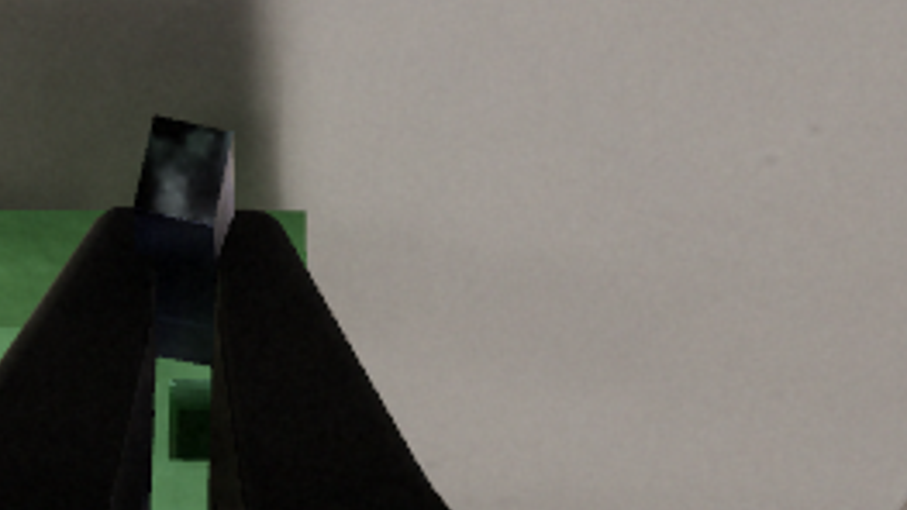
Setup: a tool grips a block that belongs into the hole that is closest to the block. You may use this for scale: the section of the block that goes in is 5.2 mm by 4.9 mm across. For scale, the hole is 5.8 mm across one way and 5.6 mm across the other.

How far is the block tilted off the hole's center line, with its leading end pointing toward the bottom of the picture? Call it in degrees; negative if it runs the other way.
5.4

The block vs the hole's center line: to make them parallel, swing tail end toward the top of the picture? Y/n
No

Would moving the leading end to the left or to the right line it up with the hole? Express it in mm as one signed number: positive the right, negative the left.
0.2

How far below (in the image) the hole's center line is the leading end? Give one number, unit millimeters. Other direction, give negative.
-0.4

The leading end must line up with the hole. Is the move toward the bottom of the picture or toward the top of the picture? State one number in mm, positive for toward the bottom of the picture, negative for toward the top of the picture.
0.4

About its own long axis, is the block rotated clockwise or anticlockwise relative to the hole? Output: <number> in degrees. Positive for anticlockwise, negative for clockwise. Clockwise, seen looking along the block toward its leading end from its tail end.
-10.1

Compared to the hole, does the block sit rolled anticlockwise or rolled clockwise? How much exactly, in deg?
10.1 degrees clockwise

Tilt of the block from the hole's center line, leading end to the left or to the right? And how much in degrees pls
0.9 degrees right

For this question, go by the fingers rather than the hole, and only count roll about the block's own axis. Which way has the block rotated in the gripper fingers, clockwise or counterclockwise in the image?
Clockwise

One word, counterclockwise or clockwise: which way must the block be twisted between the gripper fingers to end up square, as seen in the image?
counterclockwise

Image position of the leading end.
[187, 319]

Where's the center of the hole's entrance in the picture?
[209, 419]

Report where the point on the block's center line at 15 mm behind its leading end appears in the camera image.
[169, 226]

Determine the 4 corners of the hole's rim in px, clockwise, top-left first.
[169, 378], [251, 379], [250, 461], [167, 460]

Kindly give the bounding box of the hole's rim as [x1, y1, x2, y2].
[167, 378, 251, 461]

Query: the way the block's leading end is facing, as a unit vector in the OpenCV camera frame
[0.06, 0.55, 0.83]

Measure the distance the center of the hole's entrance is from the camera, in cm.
15.1 cm

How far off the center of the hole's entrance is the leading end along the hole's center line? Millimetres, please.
Unclear when looking along the axis: probably 15 to 31 mm. A side view would help.

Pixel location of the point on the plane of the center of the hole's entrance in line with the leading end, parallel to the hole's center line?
[206, 414]
